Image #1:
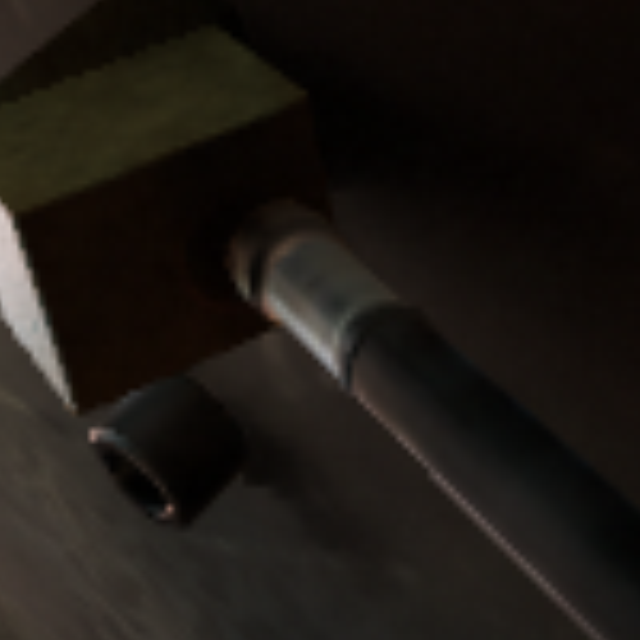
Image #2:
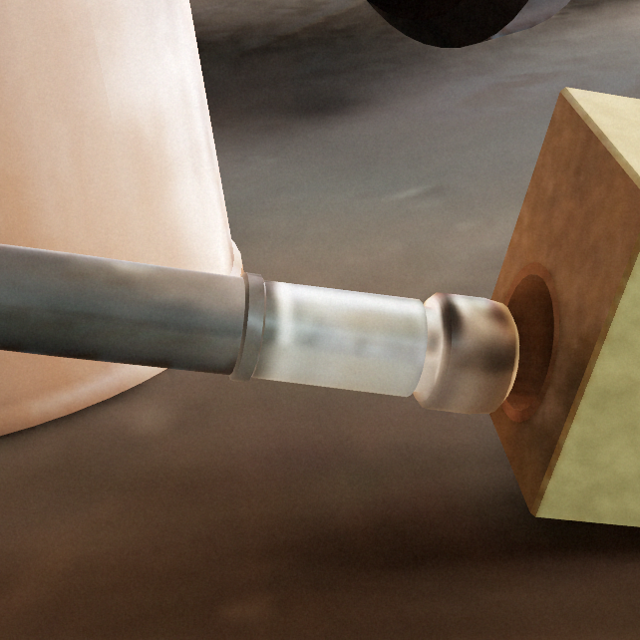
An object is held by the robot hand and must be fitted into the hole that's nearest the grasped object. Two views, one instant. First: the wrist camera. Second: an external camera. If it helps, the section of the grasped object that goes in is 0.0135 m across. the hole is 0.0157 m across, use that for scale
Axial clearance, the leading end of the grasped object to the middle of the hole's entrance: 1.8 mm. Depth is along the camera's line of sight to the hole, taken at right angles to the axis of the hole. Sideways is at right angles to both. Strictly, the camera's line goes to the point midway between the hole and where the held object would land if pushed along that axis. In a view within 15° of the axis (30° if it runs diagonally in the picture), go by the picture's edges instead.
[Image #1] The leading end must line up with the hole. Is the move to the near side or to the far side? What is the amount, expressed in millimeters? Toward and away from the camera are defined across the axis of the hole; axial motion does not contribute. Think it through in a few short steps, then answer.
Image #1: leading end at (272, 246), hole at (244, 246)
Image #2: leading end at (502, 358), hole at (525, 341)
Let g be the gap along the axis, d the offset away from image #1's camera, and s the offset downward in image #1
s ≈ -2.4 mm
In image #1 it looks 2.5 mm out along the axis: 0.58 g + 0.82 d + 0.01 s = 2.5
In image #2 it looks 2.4 mm out along the axis: 0.93 g + 0.38 d - 0.02 s = 2.4
Solving: g = 1.8 mm, d = 1.8 mm
=> near side, 1.8 mm
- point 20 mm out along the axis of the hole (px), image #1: (317, 316)
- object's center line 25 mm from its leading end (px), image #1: (367, 335)
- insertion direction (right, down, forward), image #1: [-0.45, -0.46, 0.76]
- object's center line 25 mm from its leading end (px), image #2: (293, 333)
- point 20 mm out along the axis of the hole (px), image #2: (357, 321)
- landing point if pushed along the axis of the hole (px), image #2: (516, 360)
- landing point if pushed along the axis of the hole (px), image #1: (265, 240)
